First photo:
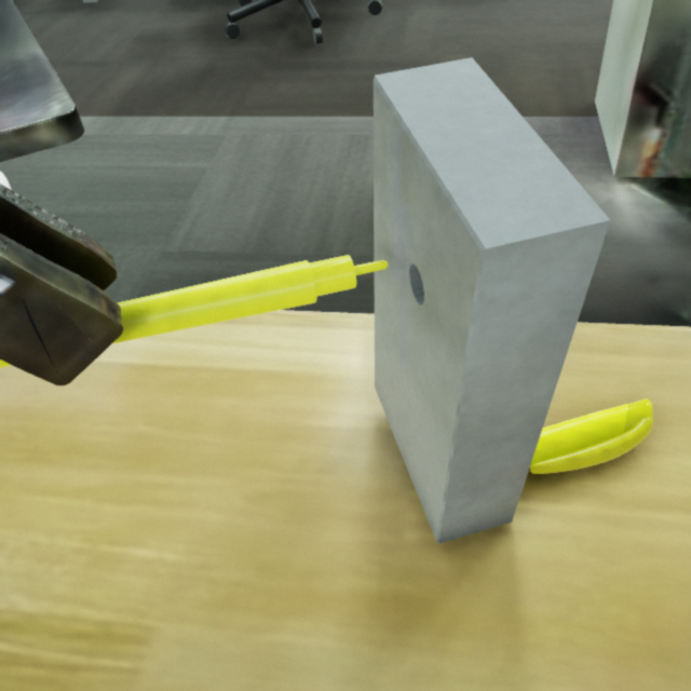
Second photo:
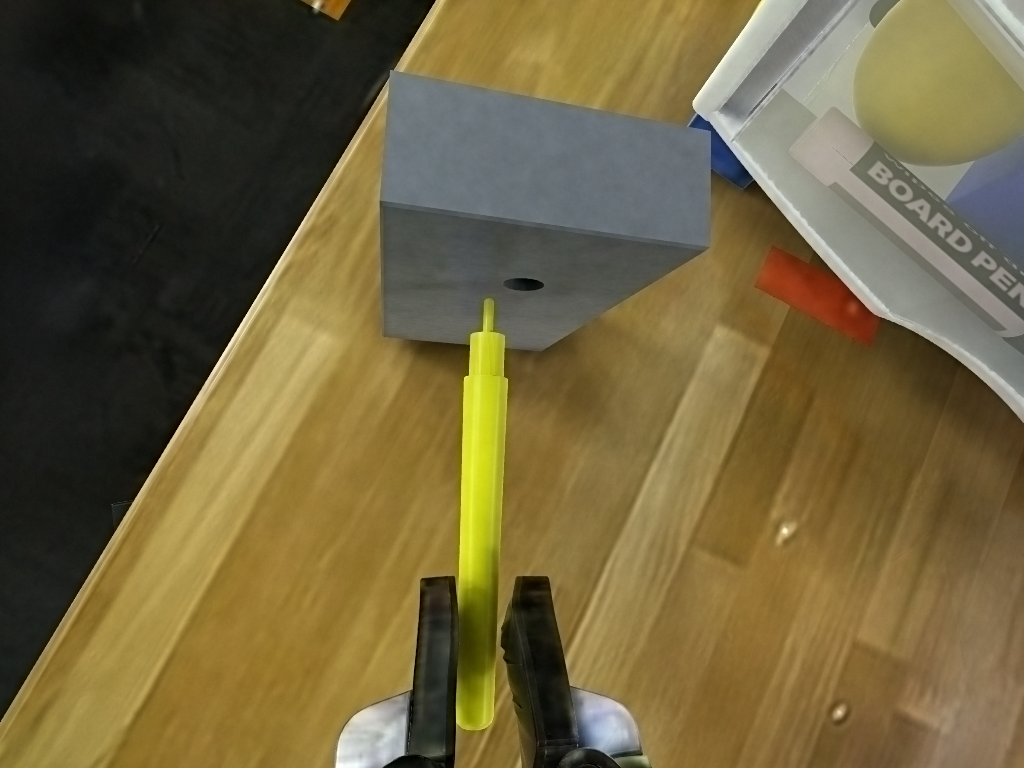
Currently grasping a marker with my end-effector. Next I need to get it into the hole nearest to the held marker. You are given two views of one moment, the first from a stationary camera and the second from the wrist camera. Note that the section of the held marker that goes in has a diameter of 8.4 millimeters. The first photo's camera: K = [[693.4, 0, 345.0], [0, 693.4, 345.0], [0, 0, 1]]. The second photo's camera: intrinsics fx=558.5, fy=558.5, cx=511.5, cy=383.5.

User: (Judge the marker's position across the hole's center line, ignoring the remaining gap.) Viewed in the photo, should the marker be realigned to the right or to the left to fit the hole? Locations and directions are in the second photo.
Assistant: Right
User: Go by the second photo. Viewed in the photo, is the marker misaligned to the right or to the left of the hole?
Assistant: Left
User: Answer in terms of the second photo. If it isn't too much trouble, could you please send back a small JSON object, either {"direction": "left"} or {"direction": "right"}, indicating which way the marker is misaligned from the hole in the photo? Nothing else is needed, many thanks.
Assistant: {"direction": "left"}
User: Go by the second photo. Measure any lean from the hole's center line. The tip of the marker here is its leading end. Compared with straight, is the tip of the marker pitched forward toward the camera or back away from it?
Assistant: The tip is pitched back away from the camera.
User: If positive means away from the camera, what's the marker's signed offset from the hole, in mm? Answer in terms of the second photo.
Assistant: -2 mm
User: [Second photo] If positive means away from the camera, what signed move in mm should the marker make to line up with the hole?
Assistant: +2 mm
